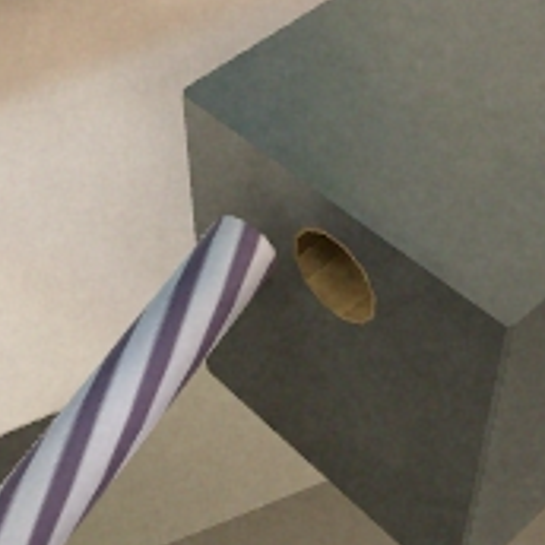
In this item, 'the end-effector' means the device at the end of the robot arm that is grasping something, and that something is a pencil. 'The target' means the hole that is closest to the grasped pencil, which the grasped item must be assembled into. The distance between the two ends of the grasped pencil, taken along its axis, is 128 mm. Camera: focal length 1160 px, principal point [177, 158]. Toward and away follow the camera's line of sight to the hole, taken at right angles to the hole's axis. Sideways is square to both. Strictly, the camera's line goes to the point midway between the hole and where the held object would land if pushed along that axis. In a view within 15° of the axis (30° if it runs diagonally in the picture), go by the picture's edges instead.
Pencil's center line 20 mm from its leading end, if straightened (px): [84, 356]
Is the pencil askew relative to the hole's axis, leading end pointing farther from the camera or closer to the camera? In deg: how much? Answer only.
0 deg
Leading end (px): [247, 240]
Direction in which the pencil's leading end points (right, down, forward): [0.58, -0.68, 0.45]
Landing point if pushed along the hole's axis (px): [267, 226]
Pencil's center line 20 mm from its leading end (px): [123, 398]
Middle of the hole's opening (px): [333, 275]
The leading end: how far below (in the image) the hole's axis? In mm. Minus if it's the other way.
-8
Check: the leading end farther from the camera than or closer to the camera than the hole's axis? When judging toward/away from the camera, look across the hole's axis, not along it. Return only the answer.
Farther
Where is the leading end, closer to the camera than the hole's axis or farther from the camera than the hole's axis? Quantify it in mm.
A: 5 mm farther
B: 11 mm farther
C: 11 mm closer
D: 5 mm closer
A
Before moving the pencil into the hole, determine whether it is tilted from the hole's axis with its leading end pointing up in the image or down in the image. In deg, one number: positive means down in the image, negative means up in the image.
-15
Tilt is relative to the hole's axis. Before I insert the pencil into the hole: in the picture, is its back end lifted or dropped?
Dropped
